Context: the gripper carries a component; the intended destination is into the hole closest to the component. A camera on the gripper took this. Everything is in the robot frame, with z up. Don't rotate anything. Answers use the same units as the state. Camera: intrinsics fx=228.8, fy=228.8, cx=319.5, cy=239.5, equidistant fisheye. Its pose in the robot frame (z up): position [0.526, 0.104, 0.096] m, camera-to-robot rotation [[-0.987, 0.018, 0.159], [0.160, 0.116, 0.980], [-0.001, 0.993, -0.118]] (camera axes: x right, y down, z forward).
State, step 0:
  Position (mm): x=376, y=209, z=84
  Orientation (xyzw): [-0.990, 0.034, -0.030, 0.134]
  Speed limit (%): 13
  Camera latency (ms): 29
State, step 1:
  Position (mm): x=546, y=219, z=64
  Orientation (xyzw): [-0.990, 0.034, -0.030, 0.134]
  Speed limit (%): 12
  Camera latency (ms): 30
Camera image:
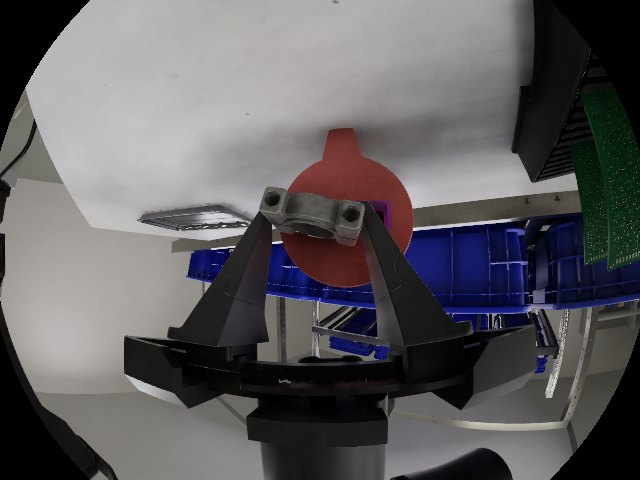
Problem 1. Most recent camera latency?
30 ms
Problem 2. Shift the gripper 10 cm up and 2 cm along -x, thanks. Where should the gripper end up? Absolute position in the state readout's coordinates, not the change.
x=526, y=219, z=164
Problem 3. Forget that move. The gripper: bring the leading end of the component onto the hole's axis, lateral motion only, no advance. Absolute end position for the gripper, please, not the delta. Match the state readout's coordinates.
x=529, y=219, z=57
